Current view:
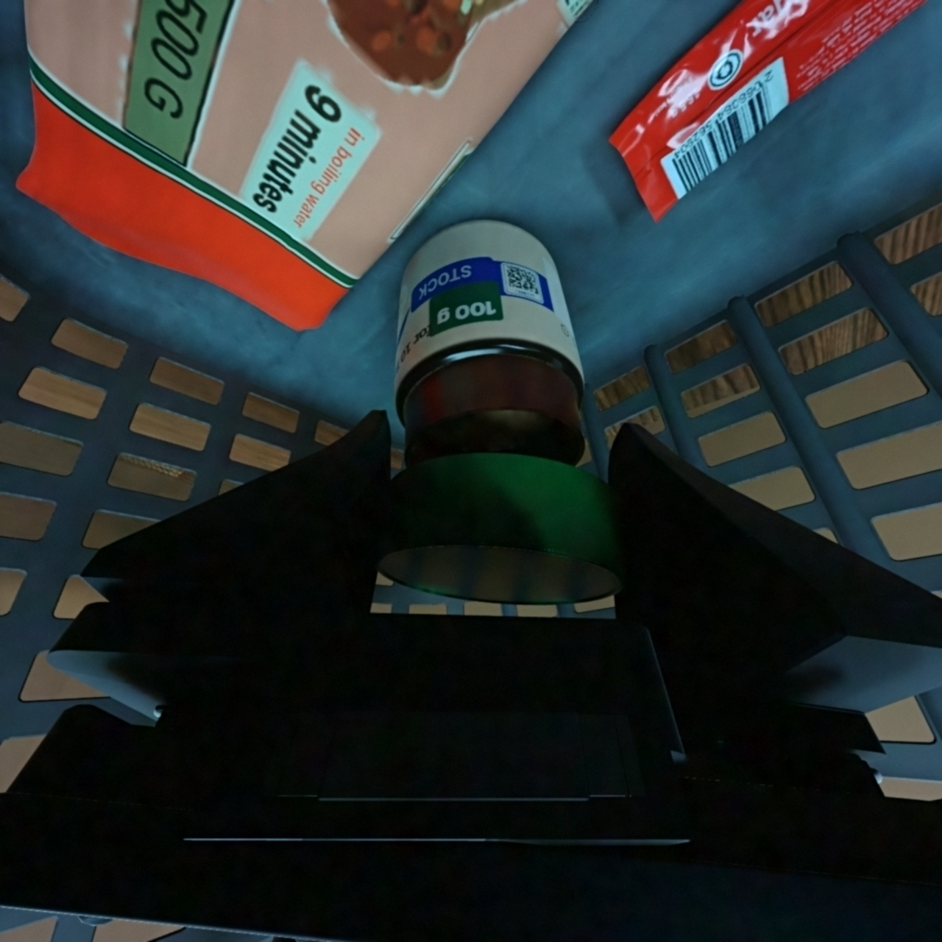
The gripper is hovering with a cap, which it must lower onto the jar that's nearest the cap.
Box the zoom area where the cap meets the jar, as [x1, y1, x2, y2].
[380, 260, 780, 660]
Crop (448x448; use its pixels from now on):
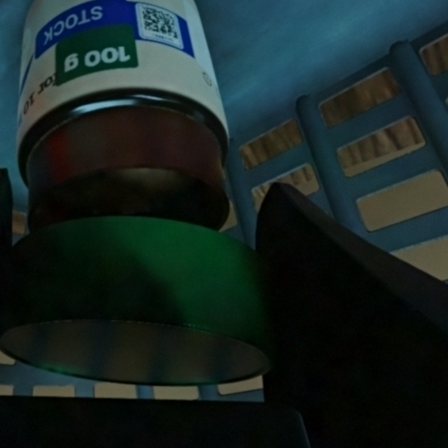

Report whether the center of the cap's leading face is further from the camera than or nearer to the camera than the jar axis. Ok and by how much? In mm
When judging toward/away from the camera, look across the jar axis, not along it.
8.2 mm nearer

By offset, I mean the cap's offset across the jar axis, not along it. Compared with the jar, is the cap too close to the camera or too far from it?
Too close

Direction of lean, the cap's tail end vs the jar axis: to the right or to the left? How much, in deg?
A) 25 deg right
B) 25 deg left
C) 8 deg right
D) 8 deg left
D

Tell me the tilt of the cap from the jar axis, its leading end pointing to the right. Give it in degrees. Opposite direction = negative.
+8

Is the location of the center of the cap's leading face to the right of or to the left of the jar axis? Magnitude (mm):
0.5 mm right

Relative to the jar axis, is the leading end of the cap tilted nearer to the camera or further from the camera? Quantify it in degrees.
1 deg further

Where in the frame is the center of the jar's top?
(128, 224)

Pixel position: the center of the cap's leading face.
(134, 280)

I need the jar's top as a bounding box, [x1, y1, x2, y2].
[27, 164, 230, 265]

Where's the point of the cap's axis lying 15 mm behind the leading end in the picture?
(131, 337)

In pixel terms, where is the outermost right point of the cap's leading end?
(266, 286)

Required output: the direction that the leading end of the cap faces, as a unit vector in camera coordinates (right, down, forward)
[0.09, -0.88, 0.46]

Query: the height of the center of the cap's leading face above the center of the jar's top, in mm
21.0

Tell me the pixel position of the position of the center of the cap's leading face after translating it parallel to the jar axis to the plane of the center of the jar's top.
(128, 210)
